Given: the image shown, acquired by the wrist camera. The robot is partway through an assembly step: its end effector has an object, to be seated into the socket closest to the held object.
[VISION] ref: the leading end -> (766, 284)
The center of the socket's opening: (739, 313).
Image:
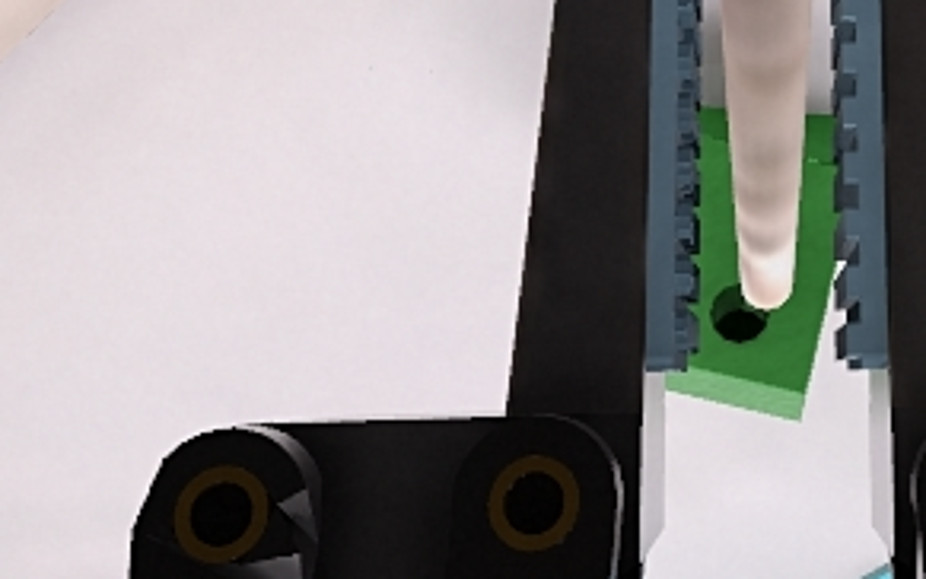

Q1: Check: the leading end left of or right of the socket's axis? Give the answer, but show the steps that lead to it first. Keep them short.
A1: Leading end at (766, 284), socket at (739, 313)
Gap along the axis ≈ 33.5 mm
Pushed straight in, it lands at (765, 328)
Its miss has a component of 25.9 px right
Scale that way ≈ 5.36 px/mm
Offset = 25.9 / 5.36 = 4.8 mm
Answer: right
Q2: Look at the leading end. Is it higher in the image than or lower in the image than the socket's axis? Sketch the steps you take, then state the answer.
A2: Leading end at (766, 284), socket at (739, 313)
Gap along the axis ≈ 33.5 mm
Pushed straight in, it lands at (765, 328)
Its miss has a component of 14.7 px down in the image
Scale that way ≈ 5.39 px/mm
Offset = 14.7 / 5.39 = 2.7 mm
Answer: lower
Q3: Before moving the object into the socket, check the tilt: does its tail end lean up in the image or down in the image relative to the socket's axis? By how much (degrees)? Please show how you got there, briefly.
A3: Leading end at (766, 284)
50 mm back along its center line: (766, 159)
If it were straight, that would be at (770, 197)
The difference has a component of 38.6 px up in the image
At about 6.91 px/mm, that's 38.6 / 6.91 = 5.6 mm
Its tail end leans asin(5.6 / 50) = 6° that way, so its leading end points down in the image
Answer: 6° up
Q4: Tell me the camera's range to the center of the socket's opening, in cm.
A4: 30.0 cm
